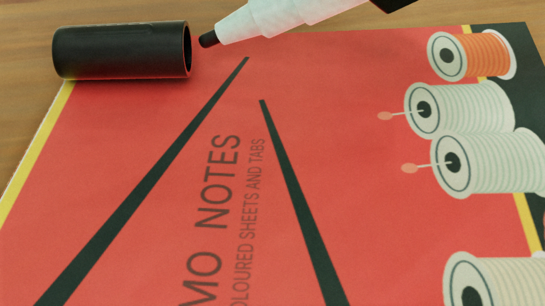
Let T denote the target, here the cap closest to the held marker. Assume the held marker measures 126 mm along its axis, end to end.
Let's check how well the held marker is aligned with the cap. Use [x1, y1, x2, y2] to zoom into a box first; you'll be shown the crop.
[150, 0, 300, 150]
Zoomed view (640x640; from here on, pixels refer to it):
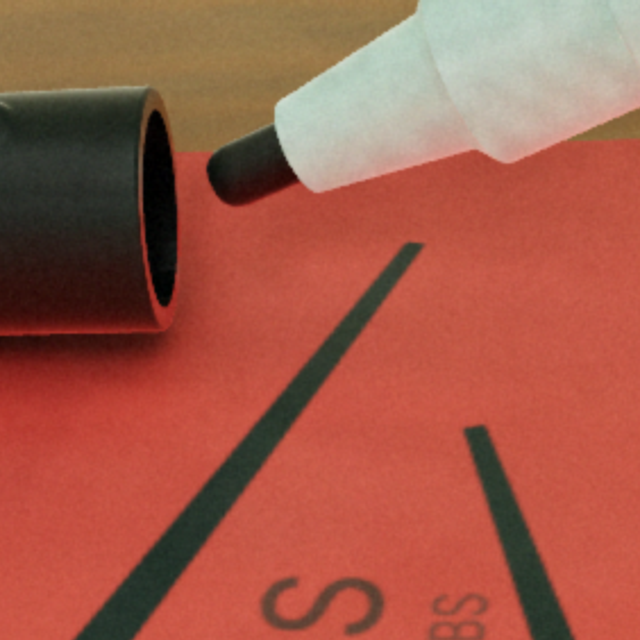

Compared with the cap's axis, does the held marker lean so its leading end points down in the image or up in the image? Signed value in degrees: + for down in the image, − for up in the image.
20

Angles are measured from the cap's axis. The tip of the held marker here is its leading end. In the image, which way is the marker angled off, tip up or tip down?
Tip down

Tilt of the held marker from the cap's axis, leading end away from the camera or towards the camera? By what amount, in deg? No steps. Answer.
Away, 15 degrees

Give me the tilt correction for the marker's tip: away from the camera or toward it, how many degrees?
Toward the camera, 15°

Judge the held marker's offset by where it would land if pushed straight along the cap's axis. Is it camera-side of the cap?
Yes.
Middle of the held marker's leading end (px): (217, 184)
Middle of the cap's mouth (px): (160, 209)
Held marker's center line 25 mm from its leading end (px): (575, 23)
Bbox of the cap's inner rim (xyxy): [142, 109, 177, 307]
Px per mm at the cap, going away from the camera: 2.8
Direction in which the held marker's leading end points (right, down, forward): [-0.87, 0.33, 0.35]
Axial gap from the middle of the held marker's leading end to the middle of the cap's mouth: 0.39 cm
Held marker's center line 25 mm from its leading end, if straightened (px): (623, 170)
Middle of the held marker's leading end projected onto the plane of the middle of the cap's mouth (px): (155, 186)
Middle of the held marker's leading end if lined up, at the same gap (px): (221, 206)
